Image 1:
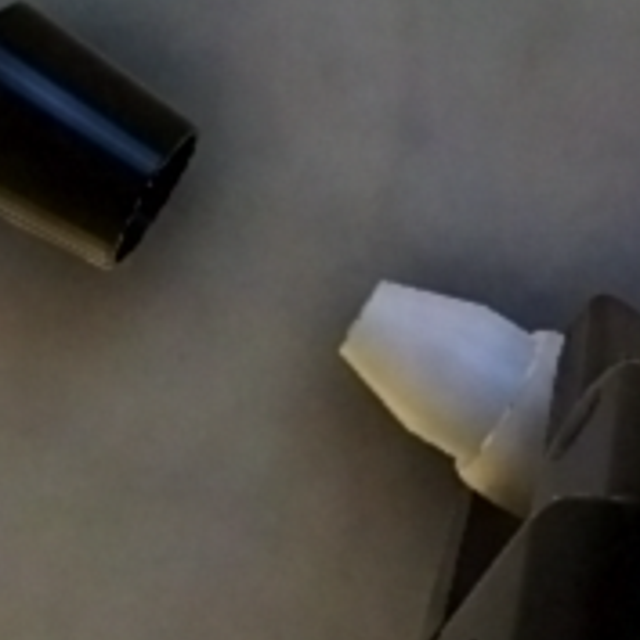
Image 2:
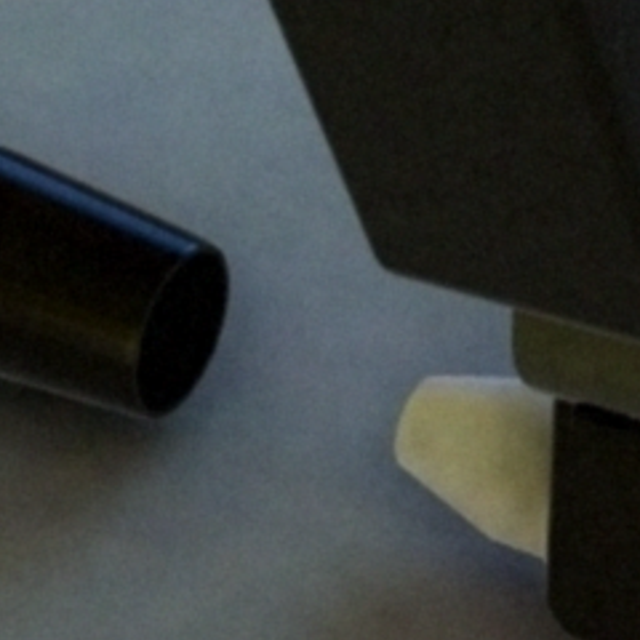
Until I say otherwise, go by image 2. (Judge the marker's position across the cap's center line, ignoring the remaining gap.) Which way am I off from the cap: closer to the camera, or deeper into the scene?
Deeper into the scene.
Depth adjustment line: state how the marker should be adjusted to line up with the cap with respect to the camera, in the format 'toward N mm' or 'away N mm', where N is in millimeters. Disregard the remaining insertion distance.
toward 0.7 mm
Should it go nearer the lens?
Yes
